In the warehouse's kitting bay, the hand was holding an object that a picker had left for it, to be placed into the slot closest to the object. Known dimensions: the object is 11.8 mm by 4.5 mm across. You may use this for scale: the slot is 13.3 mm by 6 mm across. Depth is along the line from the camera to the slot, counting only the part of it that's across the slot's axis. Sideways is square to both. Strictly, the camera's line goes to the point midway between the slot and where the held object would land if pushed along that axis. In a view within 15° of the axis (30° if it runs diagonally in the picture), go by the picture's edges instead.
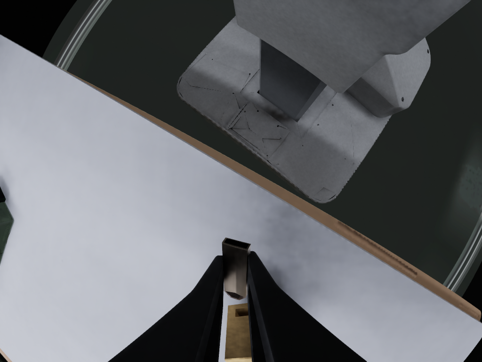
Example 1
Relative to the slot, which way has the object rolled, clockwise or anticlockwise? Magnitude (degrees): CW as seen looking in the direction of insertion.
clockwise, 20°
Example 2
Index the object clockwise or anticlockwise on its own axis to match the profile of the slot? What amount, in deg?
anticlockwise, 20°
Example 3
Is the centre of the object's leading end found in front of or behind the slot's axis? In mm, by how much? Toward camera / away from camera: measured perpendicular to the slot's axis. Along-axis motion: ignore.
in front, 3.4 mm
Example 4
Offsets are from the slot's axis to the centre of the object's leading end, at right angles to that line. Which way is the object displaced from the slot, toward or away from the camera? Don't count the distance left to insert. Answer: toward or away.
toward
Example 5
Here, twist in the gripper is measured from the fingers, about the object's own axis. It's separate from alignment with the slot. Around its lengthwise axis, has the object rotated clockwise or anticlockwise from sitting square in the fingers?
clockwise
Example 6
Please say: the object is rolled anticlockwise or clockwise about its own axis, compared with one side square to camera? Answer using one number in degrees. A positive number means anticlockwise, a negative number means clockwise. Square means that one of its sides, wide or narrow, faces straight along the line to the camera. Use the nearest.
-22
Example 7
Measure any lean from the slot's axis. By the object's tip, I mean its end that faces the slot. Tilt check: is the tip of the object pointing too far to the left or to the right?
left
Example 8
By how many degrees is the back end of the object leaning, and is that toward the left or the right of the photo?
15°, toward the right.
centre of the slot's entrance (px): (246, 311)
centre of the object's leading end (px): (236, 295)
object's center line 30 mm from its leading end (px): (236, 255)
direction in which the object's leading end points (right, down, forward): [-0.01, 0.90, 0.44]
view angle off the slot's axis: 35°
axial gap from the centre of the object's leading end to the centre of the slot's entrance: 22.1 mm
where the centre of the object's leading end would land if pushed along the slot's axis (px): (246, 316)
